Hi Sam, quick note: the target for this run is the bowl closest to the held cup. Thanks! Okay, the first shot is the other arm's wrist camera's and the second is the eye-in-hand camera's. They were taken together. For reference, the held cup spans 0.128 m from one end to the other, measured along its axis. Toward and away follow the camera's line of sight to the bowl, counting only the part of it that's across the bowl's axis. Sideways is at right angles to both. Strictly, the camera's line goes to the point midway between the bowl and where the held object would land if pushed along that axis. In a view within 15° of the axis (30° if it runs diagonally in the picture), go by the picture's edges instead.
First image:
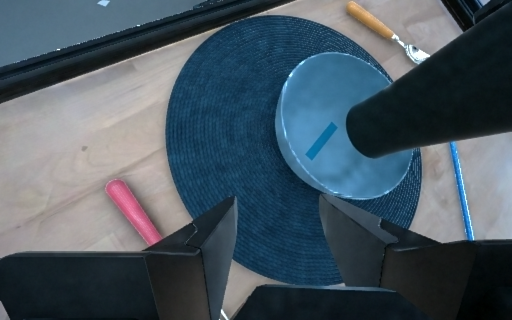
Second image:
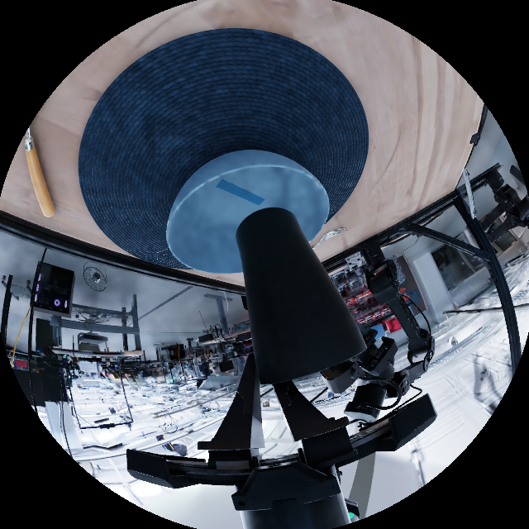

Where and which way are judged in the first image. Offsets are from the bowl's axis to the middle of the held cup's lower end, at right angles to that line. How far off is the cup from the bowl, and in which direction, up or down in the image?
17 mm down
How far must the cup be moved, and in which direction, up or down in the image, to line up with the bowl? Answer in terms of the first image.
17 mm up
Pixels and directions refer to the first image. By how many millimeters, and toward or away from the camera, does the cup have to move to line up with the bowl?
4 mm toward the camera.
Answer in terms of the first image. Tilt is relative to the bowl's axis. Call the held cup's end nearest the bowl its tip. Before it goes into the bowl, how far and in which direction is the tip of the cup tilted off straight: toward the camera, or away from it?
7° toward the camera
